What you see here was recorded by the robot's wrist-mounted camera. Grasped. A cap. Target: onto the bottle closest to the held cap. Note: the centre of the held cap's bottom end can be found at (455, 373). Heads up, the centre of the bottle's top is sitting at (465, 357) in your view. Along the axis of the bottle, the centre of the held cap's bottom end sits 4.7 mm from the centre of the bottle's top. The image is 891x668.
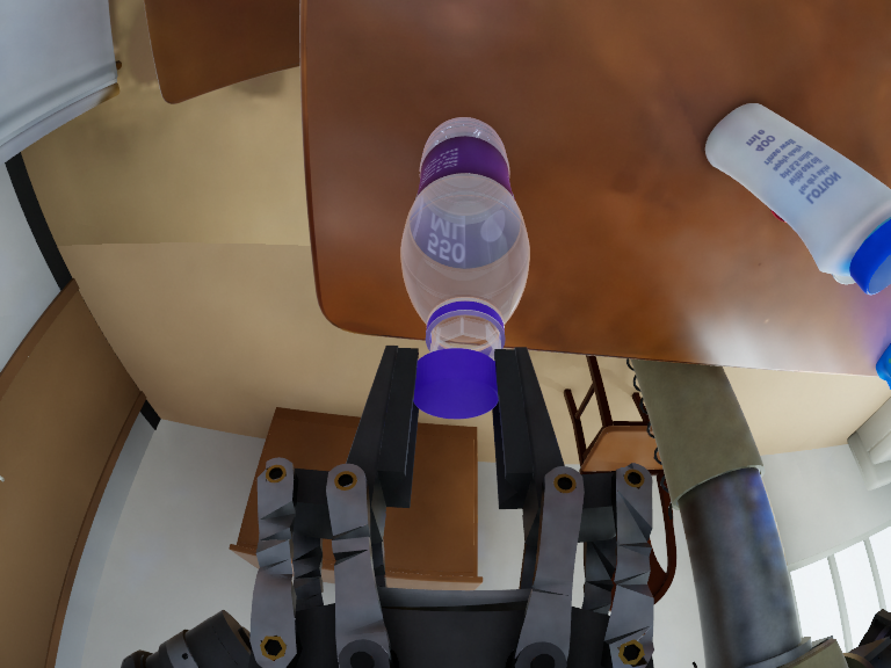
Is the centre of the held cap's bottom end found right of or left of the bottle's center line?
left

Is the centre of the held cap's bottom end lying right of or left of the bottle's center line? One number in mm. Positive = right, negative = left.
-3.4

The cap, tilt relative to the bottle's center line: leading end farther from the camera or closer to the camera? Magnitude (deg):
6° closer

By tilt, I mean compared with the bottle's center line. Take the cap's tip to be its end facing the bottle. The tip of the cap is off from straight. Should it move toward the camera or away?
away

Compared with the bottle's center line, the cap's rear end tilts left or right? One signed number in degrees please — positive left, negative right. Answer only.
-1

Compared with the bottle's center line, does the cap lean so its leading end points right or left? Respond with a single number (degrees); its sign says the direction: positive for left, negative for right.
1
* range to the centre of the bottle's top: 15.3 cm
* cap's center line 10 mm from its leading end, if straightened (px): (455, 394)
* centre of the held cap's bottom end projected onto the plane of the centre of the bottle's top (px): (456, 364)

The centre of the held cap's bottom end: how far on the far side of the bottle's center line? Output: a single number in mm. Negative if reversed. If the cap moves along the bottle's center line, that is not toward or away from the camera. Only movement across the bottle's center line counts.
3.6
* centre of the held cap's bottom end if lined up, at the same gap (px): (465, 367)
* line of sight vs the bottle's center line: 49°
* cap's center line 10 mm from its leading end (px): (455, 396)
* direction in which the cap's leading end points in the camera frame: [0.02, -0.78, 0.62]
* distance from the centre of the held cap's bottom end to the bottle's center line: 5.0 mm
